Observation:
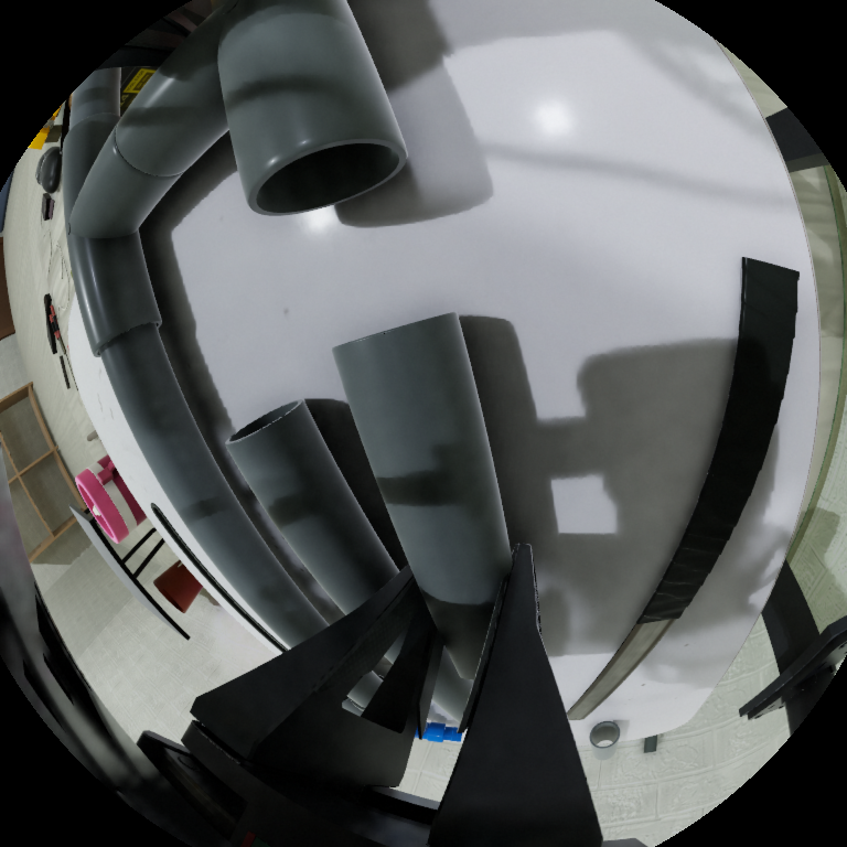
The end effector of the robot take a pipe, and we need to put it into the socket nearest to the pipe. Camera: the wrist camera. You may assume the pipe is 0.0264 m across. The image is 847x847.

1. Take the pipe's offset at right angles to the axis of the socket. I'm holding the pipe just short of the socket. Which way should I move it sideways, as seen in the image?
Left.
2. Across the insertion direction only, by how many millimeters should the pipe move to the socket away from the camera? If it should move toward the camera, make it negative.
-2.7 mm
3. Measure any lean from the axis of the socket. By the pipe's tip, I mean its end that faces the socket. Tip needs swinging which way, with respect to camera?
Toward the camera.
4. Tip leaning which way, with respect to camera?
Away from the camera.
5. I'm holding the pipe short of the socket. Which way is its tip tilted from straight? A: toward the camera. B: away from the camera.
B
